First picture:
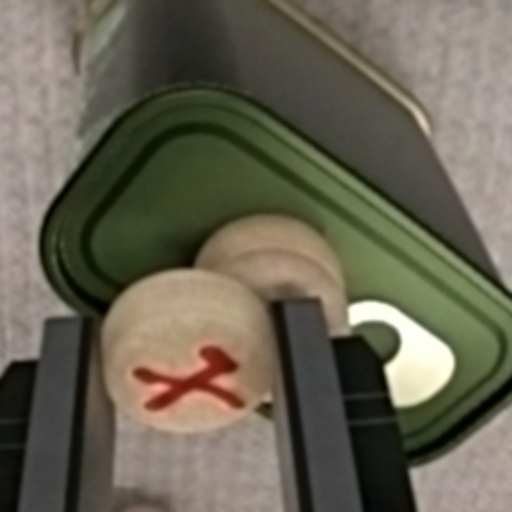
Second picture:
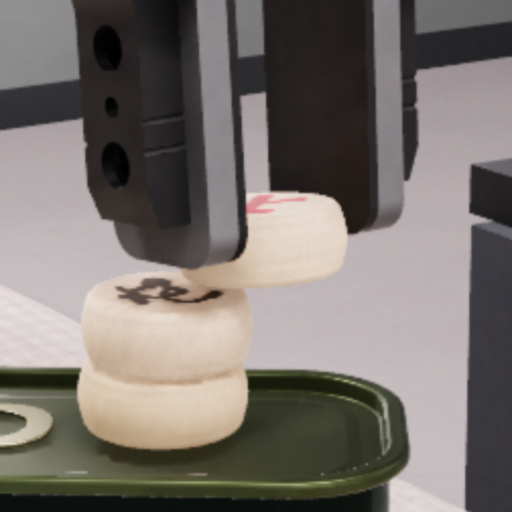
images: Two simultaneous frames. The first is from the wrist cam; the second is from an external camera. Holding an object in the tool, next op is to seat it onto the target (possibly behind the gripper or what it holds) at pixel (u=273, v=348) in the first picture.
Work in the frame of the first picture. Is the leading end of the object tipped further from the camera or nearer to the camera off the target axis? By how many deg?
5° nearer

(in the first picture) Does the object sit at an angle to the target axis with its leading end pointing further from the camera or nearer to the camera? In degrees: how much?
5° nearer

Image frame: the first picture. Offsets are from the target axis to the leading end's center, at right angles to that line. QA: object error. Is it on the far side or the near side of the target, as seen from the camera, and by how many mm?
Near side, 7 mm

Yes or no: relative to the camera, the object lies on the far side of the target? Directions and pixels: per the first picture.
No

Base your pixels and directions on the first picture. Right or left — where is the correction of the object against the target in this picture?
Right

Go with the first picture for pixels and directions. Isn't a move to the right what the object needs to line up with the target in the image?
Yes
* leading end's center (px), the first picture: (187, 328)
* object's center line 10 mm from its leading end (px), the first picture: (189, 379)
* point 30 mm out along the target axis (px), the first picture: (296, 503)
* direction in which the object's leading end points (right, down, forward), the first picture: [0.04, -0.75, 0.66]
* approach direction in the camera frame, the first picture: [0.04, -0.69, 0.72]
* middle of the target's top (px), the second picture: (166, 291)
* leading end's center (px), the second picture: (261, 273)
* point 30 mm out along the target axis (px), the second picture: (162, 86)
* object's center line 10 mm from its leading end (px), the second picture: (258, 205)
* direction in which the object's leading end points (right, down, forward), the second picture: [0.07, 0.98, 0.19]
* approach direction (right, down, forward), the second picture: [0.03, 0.96, 0.27]
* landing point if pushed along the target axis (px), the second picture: (261, 284)
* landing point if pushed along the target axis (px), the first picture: (186, 320)

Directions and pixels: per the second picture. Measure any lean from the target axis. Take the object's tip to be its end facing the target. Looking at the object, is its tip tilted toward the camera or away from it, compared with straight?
toward

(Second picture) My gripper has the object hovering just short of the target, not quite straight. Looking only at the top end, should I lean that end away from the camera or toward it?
Toward the camera.

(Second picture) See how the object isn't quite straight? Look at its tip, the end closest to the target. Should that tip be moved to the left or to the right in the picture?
Left

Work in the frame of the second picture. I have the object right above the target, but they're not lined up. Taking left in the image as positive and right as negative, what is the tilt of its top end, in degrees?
3°

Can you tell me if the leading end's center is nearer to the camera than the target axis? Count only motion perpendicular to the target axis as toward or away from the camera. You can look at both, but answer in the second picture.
no

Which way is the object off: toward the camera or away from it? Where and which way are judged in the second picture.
Away from the camera, 3 mm.
